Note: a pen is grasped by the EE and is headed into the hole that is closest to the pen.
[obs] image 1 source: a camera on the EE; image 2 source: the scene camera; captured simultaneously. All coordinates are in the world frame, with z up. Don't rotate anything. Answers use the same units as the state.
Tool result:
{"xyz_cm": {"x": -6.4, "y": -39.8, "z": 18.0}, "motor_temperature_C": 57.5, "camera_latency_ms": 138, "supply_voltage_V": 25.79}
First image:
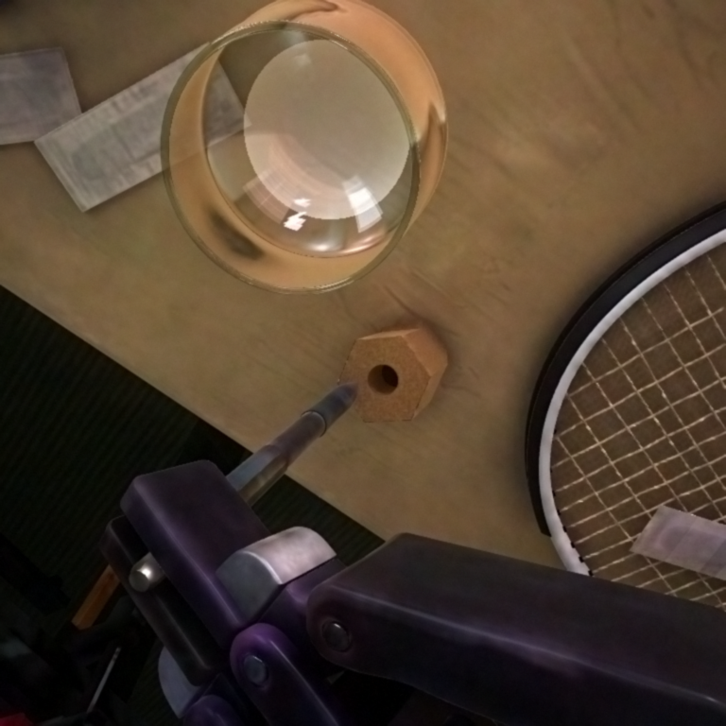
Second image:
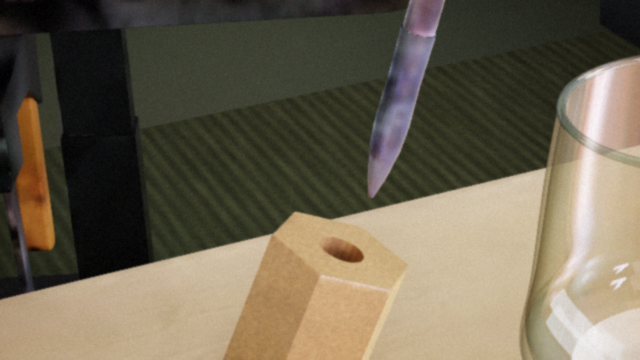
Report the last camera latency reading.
138 ms
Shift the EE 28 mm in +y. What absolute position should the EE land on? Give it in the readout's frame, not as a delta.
{"x": -6.4, "y": -37.0, "z": 18.0}
